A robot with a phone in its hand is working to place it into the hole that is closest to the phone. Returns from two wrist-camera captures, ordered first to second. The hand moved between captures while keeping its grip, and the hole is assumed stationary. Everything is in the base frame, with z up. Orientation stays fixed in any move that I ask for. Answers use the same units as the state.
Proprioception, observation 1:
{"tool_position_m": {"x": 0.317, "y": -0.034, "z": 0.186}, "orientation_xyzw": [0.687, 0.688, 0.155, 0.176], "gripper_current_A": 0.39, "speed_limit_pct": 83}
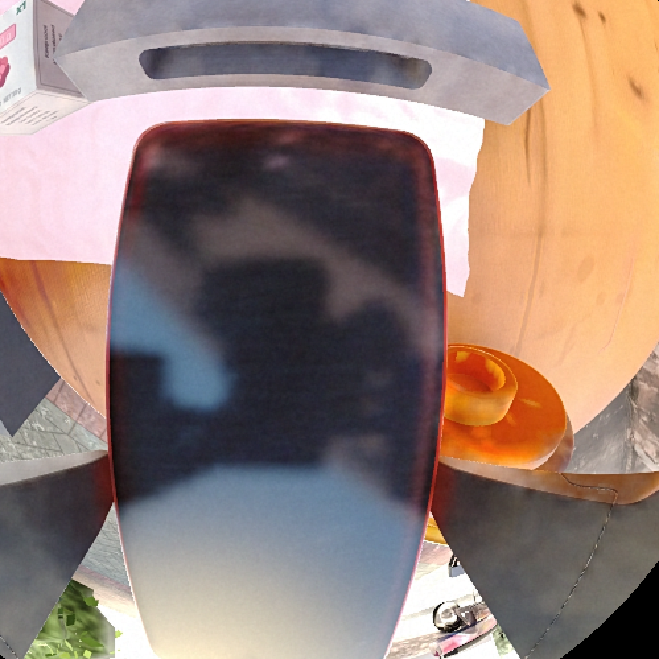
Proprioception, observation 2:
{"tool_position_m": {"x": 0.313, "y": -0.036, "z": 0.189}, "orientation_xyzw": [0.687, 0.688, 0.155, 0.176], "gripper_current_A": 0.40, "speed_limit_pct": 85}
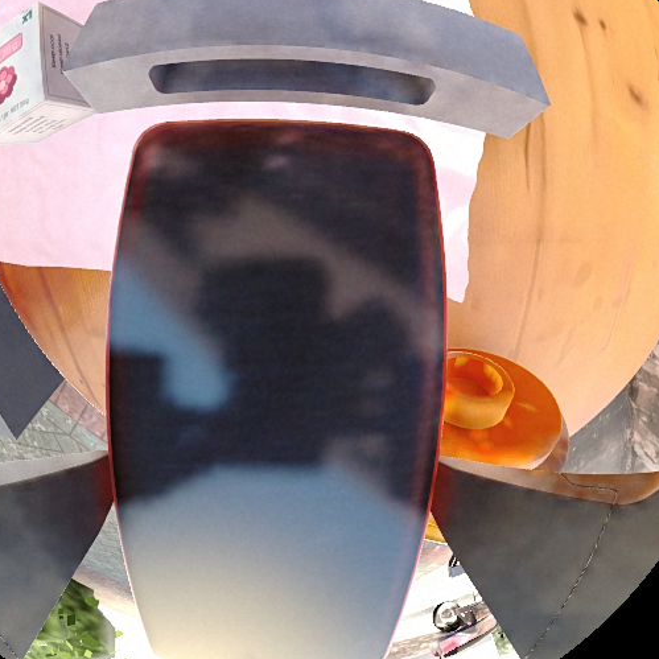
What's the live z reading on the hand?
0.189 m
